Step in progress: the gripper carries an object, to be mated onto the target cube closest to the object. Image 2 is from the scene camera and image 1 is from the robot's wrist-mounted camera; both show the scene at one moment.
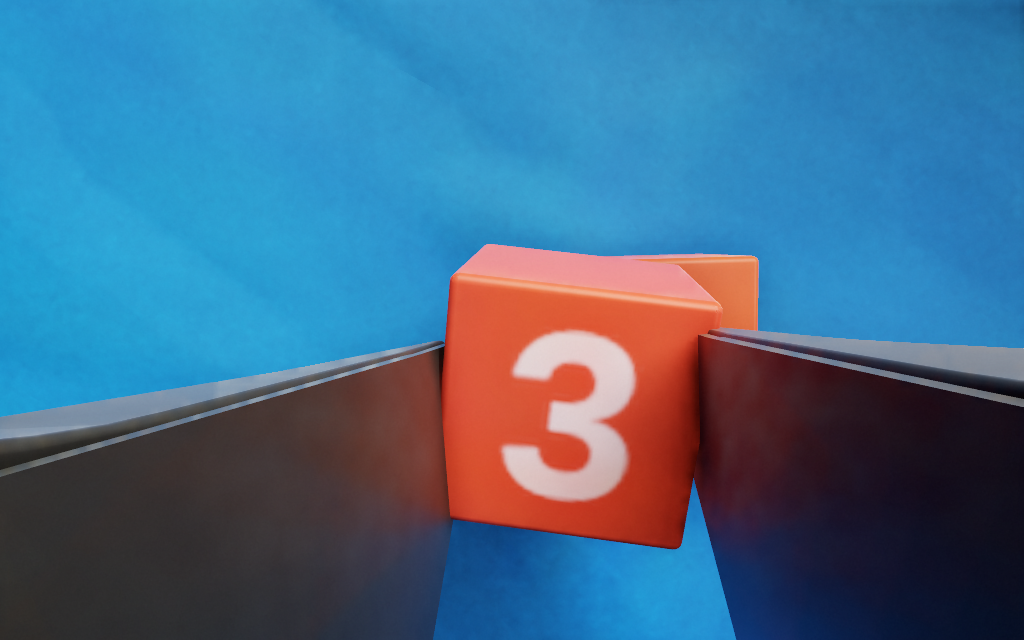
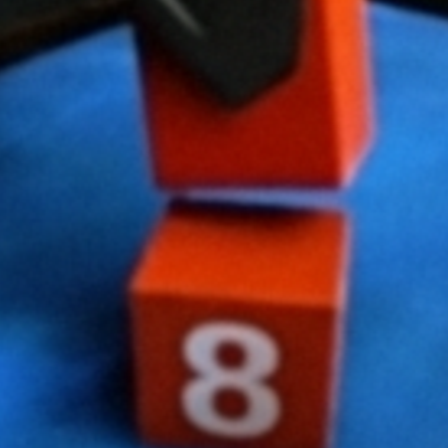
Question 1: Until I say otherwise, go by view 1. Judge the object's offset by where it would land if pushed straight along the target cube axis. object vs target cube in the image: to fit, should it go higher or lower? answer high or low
low
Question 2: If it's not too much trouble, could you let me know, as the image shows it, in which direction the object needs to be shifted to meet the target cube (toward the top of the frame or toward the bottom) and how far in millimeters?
Toward the bottom of the frame, 1 mm
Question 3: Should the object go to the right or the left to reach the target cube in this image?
The right
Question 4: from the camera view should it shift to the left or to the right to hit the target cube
to the right
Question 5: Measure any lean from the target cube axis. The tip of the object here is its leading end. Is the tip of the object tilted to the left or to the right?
The tip is tilted to the right.
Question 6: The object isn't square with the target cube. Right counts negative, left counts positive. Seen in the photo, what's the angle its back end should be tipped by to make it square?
-7°
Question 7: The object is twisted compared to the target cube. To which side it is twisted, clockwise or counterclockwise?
Clockwise
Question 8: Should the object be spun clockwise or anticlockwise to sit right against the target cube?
anticlockwise
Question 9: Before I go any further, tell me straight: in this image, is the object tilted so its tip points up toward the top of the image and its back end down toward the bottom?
Yes
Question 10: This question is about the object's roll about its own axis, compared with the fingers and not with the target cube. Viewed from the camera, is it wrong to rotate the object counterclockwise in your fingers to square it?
No
